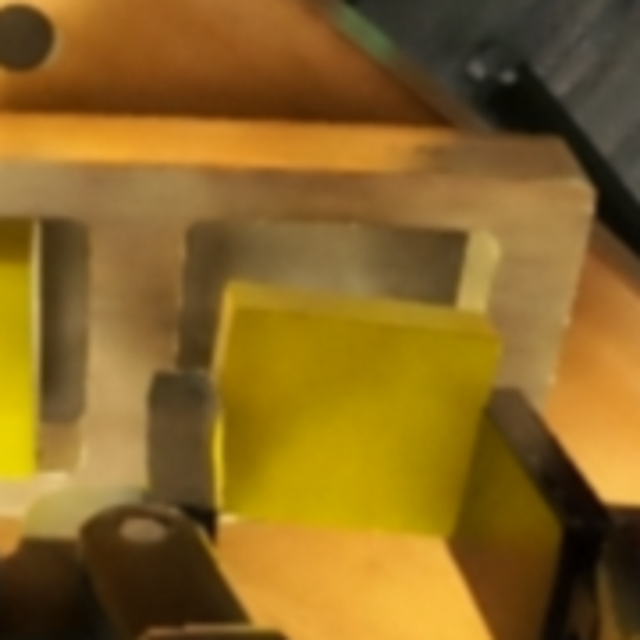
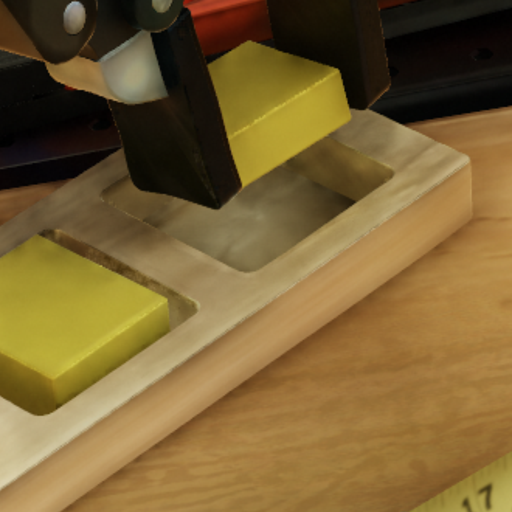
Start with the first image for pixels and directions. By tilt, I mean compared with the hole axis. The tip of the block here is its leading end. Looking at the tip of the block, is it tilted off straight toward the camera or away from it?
Away

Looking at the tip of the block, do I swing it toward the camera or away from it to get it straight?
Toward

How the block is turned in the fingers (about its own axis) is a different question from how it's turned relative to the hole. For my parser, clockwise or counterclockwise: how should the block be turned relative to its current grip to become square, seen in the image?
counterclockwise

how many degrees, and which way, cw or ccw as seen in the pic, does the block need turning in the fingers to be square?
3.9° ccw

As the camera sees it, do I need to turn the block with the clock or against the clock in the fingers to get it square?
against

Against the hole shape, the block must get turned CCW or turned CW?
CCW

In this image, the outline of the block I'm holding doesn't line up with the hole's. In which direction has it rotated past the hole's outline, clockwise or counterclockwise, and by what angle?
Clockwise, 4.6°.

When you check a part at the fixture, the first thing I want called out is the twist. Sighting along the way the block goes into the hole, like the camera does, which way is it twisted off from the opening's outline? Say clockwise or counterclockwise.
clockwise
